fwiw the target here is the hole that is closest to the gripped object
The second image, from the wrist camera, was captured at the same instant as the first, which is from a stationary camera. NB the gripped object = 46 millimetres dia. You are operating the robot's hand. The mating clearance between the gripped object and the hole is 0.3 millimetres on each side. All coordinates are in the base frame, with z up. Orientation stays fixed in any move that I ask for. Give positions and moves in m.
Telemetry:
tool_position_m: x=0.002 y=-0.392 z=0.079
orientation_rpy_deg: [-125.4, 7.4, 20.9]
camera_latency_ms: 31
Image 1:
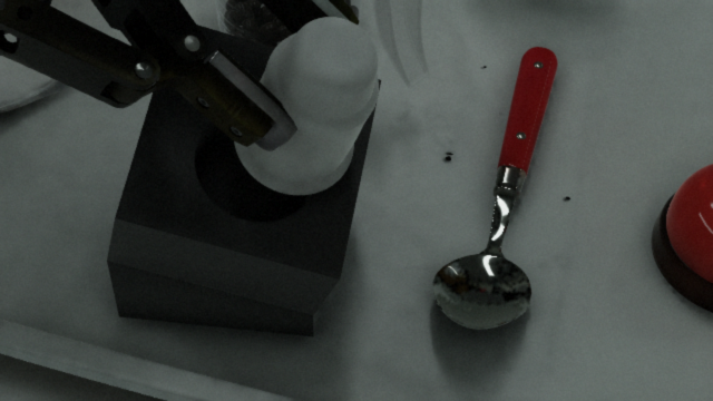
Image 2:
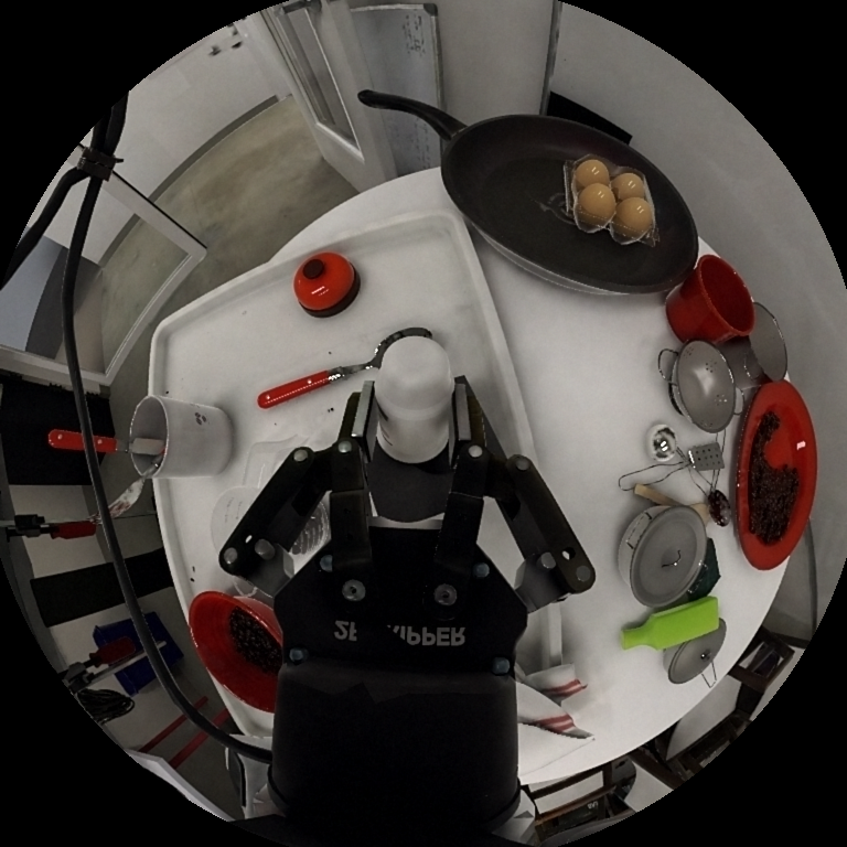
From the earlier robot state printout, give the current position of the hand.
x=0.002 y=-0.392 z=0.079

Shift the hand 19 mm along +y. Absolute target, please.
x=0.002 y=-0.373 z=0.079
